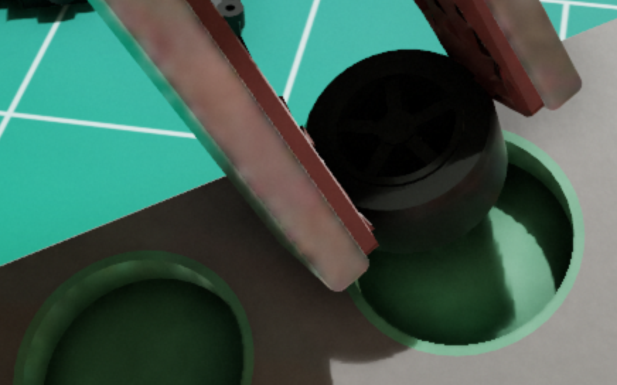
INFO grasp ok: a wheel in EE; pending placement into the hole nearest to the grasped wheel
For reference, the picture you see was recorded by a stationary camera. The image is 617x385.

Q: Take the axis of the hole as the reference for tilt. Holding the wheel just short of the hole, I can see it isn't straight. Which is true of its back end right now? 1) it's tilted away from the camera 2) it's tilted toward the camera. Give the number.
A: 1

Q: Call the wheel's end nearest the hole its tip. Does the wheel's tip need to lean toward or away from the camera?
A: It needs to lean away from the camera.

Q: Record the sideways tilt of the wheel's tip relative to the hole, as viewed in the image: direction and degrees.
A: Right, 2.1°

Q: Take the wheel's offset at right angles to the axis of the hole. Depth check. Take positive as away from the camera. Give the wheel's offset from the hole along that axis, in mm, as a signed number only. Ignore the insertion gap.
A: +8.9

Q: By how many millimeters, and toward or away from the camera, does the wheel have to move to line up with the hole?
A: 8.9 mm toward the camera.

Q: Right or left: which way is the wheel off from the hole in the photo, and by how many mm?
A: Left, 3.1 mm

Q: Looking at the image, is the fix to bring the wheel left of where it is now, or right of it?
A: The fix is to bring it right.
